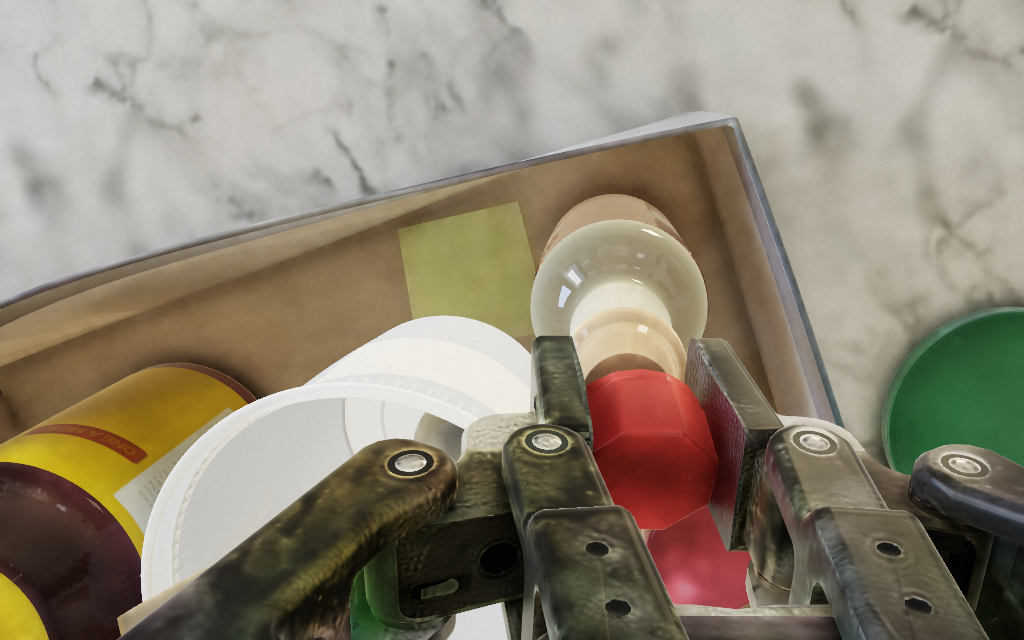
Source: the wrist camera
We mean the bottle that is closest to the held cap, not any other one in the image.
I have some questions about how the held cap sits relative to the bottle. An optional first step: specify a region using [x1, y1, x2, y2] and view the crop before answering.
[540, 300, 790, 550]
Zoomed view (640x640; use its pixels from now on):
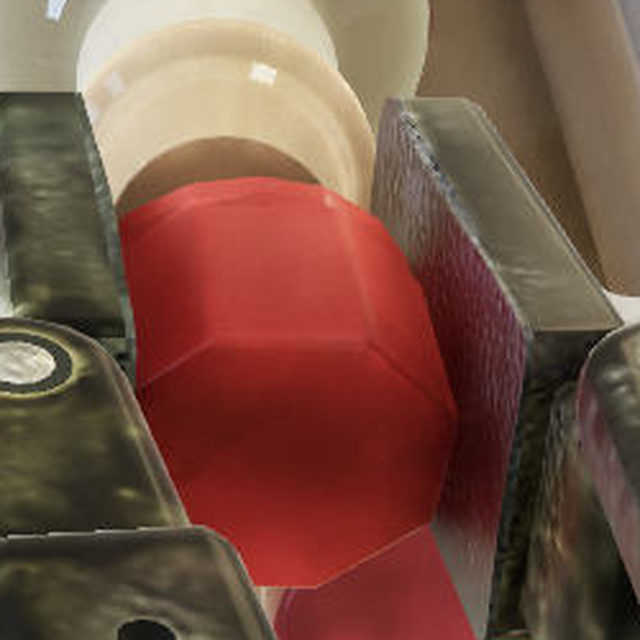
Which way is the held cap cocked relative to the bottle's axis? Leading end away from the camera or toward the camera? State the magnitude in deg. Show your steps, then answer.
If it were straight, the held cap would be seen about 19° from end-on
It's seen about 45° from end-on
Its back end leans 45 - 19 = 26° away from the camera, so its leading end points toward the camera
So: Toward, 26 deg
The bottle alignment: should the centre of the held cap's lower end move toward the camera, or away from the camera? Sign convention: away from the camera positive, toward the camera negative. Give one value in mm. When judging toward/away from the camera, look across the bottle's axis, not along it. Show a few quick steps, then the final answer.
Leading end at (237, 308), bottle at (223, 251)
Gap along the axis ≈ 12.6 mm
Pushed straight on, it lands at (231, 253)
Its miss has a component of 3.1 px away from the camera
Scale that way ≈ 13.0 px/mm
Offset = 3.1 / 13.0 = 0.2 mm
So: -0.2
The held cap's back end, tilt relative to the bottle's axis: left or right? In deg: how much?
Right, 3 deg
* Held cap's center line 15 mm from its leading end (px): (269, 472)
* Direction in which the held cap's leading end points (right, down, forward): [-0.03, -0.61, 0.79]
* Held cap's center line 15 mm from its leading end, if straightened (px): (247, 384)
